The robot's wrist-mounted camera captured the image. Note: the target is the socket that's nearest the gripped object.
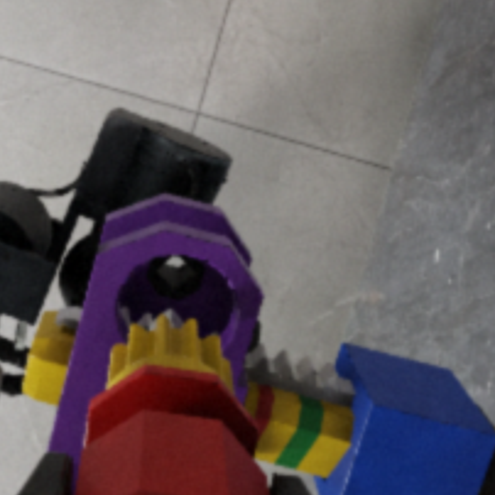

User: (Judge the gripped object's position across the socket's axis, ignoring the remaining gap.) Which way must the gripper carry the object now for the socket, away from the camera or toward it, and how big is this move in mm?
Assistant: Toward the camera, 4.3 mm.

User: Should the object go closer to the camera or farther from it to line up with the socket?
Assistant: Closer

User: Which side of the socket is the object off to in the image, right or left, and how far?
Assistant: Left, 1.9 mm

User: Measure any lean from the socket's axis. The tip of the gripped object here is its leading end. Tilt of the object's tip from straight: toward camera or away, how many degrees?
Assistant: Toward, 6°
